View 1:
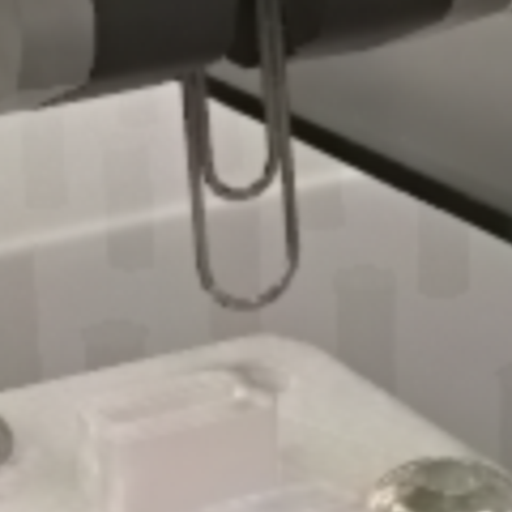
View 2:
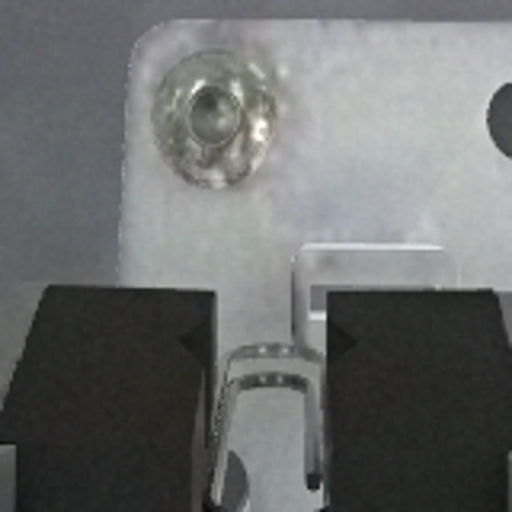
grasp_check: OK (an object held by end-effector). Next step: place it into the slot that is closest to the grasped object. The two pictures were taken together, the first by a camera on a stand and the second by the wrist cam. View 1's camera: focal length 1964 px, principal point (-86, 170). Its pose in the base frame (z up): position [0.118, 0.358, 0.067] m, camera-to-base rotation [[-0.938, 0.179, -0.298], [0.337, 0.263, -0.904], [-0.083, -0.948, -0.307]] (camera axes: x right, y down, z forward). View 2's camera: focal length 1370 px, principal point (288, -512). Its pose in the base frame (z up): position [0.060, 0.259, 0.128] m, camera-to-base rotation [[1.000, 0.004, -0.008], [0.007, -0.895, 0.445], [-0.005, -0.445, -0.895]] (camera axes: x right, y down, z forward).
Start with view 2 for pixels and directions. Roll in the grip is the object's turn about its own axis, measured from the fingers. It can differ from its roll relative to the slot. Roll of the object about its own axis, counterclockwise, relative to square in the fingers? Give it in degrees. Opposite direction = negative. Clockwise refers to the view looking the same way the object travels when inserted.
0

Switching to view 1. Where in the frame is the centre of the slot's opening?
(175, 401)

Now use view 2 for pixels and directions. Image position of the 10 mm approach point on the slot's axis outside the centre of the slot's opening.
(384, 316)

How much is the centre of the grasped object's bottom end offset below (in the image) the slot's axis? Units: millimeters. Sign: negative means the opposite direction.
2.5

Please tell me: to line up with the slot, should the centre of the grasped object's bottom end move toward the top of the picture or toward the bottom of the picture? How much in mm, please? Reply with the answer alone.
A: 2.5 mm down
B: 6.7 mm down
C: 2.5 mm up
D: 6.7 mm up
C

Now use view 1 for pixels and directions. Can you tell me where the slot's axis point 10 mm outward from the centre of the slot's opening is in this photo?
(169, 260)

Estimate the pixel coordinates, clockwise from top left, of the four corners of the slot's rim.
(101, 411), (232, 380), (249, 392), (116, 424)

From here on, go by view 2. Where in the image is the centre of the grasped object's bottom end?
(275, 349)

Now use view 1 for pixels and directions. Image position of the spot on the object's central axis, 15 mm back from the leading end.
(235, 93)

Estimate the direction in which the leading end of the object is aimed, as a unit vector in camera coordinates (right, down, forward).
[0.11, 0.97, 0.21]

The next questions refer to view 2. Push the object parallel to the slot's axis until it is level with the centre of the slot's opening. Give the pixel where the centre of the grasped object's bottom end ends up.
(276, 342)

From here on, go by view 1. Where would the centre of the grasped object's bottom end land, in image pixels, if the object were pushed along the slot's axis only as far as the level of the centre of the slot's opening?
(254, 365)

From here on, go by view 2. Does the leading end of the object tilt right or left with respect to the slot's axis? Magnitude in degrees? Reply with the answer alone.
0°

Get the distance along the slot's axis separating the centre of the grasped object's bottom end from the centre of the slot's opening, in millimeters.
4.0 mm

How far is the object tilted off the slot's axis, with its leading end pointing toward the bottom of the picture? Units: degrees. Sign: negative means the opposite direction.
-6

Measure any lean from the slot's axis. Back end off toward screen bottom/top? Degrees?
Toward screen bottom, 6°

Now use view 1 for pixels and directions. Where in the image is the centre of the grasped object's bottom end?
(252, 310)

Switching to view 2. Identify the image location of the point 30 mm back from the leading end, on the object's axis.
(262, 497)

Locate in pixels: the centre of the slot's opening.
(376, 303)

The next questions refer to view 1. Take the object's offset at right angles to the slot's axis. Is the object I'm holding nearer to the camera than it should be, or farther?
It's farther than it should be.

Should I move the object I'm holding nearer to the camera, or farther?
I should move it nearer.
